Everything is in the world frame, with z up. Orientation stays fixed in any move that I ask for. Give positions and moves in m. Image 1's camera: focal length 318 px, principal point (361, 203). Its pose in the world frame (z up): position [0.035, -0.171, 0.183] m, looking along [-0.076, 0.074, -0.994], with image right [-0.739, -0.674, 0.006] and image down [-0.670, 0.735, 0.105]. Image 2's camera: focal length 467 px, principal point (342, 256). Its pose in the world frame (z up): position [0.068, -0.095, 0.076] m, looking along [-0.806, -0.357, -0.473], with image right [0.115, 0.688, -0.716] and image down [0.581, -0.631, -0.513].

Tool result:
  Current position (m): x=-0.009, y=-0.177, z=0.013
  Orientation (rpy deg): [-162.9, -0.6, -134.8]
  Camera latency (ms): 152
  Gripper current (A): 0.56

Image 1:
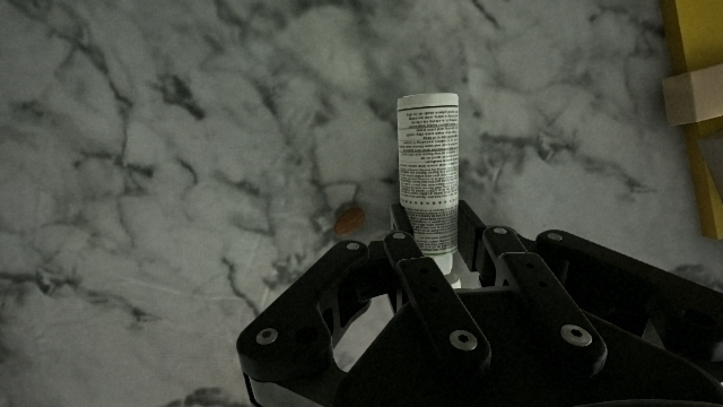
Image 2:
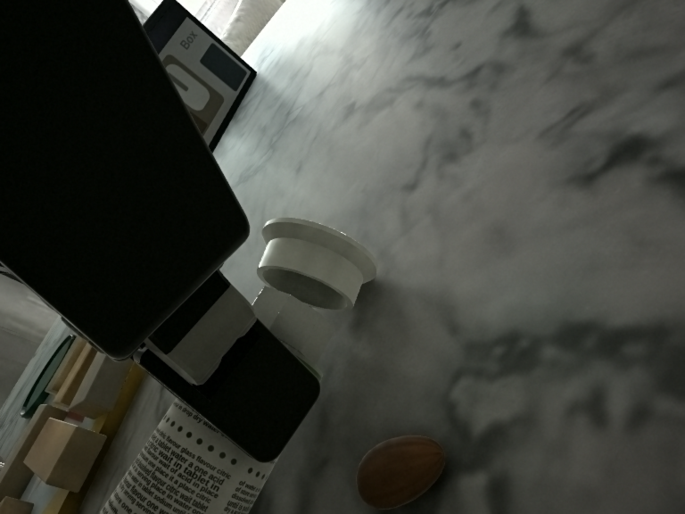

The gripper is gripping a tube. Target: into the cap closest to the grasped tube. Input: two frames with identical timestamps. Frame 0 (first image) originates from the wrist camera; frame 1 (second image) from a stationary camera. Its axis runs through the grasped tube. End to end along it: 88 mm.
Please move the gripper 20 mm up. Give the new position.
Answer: x=-0.009, y=-0.177, z=0.033
